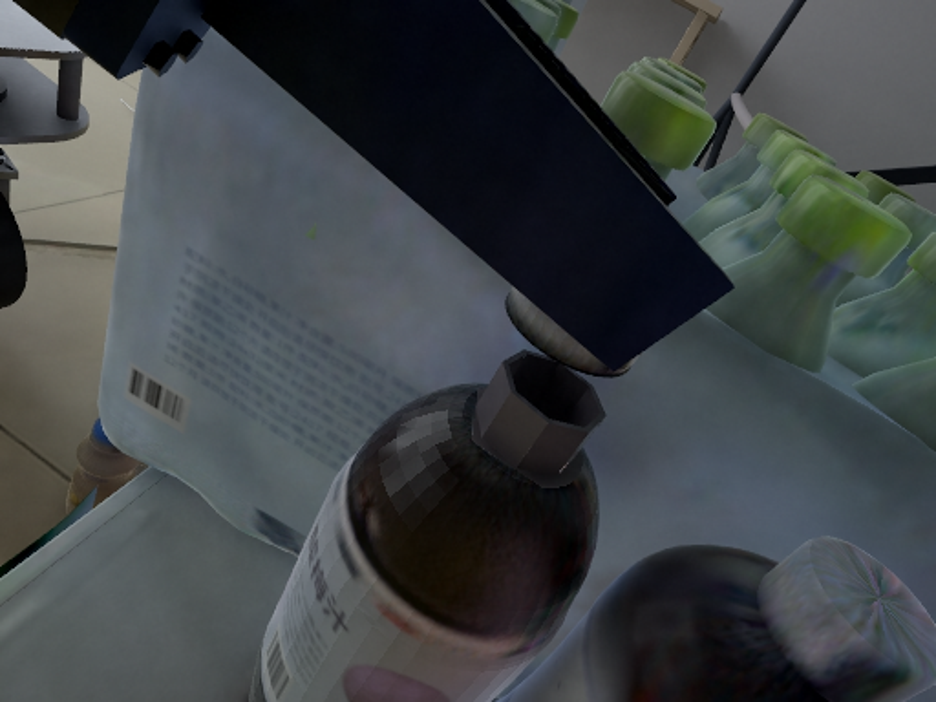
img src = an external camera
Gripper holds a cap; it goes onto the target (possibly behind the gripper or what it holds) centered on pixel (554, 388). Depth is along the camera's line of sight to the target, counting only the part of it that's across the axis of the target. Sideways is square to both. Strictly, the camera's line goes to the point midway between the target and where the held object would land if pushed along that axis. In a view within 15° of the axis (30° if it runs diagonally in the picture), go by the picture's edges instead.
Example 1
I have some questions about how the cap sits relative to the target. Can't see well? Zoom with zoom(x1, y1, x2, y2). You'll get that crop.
zoom(480, 290, 700, 510)
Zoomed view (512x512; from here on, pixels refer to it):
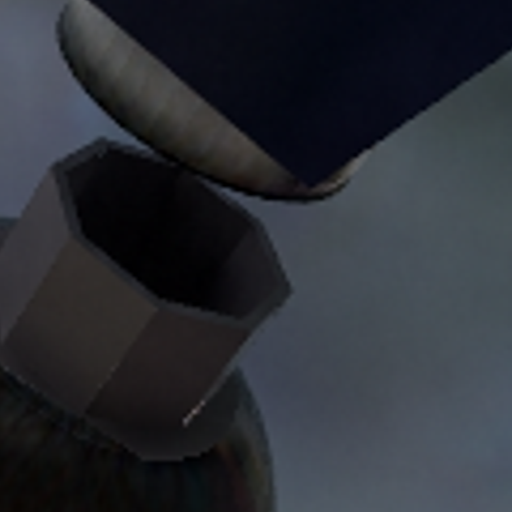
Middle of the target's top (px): [172, 228]
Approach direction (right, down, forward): [-0.41, 0.74, 0.53]
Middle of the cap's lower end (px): [206, 89]
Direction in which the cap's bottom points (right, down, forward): [-0.39, 0.75, 0.53]
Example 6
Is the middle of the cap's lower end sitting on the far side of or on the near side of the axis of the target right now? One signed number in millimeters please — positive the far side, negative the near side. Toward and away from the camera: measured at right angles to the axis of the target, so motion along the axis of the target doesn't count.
6.0
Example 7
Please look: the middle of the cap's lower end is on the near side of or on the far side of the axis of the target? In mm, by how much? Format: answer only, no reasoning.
6.0 mm to the far side
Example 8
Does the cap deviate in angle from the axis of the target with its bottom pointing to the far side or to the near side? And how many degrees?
1° to the far side
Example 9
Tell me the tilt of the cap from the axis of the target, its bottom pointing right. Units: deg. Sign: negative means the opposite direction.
1
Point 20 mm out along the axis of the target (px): [280, 70]
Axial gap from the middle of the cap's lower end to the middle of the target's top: 11.6 mm
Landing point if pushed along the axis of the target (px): [149, 177]
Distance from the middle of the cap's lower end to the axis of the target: 7.6 mm
